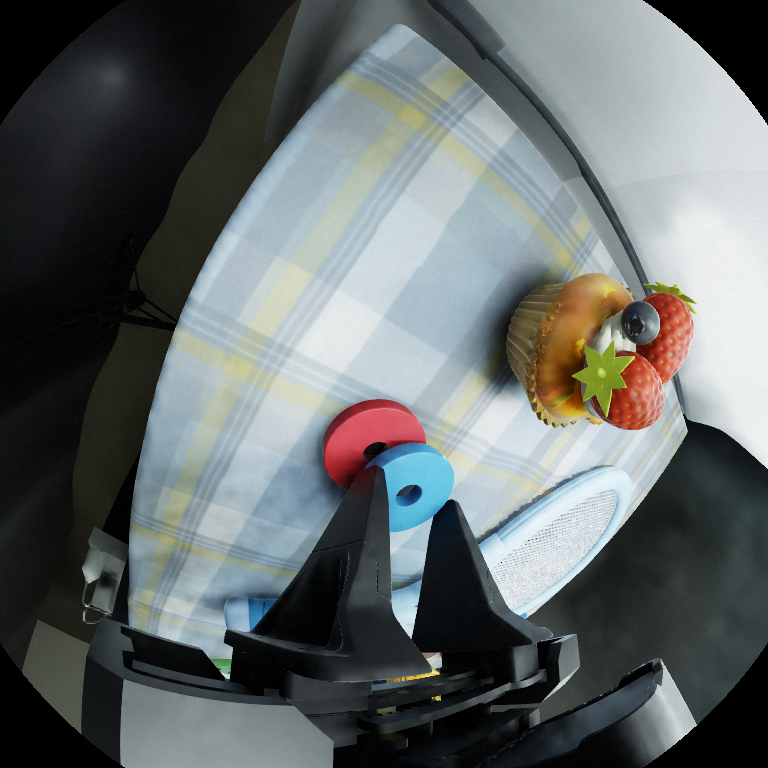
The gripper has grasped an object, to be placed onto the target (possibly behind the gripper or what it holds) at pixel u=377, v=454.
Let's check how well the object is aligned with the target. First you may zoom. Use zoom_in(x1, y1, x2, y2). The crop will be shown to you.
zoom_in(290, 310, 550, 570)
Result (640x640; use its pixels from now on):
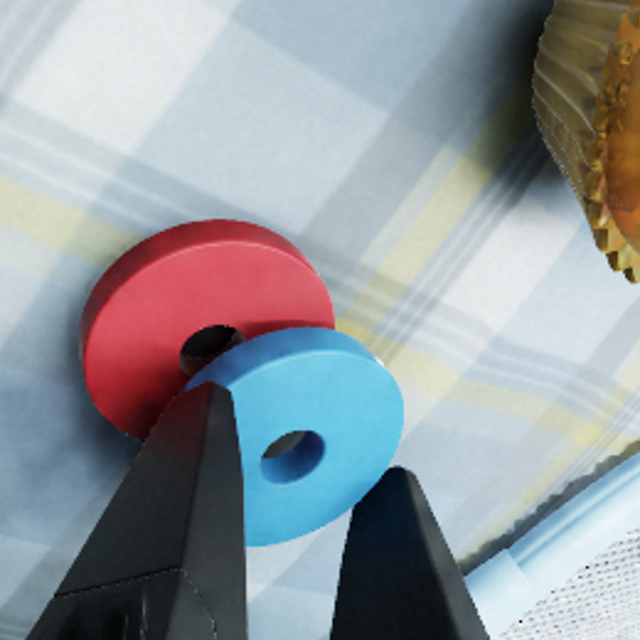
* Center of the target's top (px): [214, 355]
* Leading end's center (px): [275, 431]
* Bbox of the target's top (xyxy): [83, 240, 335, 451]
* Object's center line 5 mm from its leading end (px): [286, 448]
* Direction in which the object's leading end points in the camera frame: [-0.34, -0.36, 0.87]
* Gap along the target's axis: 5.0 mm
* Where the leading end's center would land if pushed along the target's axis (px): [266, 413]

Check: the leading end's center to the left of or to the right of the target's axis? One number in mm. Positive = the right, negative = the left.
+4.1

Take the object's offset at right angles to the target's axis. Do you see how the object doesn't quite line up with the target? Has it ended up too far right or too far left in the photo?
It's ended up too far right.

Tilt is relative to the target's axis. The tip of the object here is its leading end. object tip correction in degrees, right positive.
5

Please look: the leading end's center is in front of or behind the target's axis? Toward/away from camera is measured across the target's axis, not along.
Behind

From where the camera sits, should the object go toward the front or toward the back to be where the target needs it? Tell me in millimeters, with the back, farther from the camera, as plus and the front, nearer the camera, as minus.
-17.8 mm
